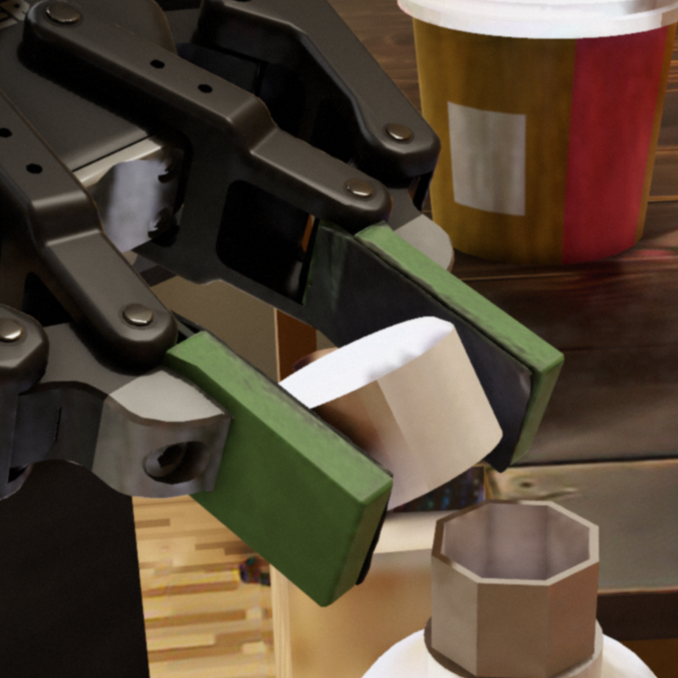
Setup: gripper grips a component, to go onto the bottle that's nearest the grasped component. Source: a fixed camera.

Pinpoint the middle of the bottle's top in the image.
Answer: (515, 540)
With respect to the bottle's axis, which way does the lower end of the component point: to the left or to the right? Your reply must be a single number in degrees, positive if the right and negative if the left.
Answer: 25
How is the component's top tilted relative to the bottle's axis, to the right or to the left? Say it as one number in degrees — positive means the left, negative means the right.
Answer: 25
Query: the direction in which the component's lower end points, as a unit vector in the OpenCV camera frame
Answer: [0.41, 0.87, 0.26]
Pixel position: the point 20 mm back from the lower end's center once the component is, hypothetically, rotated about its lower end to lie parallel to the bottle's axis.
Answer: (404, 358)
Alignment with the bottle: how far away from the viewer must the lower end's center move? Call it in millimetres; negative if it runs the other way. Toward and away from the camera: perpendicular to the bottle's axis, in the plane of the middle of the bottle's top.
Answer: -5
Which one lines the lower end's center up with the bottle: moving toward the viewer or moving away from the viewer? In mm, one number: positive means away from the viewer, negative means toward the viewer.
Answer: -5
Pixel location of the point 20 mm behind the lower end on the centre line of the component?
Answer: (350, 360)
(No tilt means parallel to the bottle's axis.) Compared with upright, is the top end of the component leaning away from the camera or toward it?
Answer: away
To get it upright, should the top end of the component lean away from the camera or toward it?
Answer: toward
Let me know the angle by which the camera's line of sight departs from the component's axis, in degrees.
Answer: 77°
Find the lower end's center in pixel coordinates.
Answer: (405, 476)
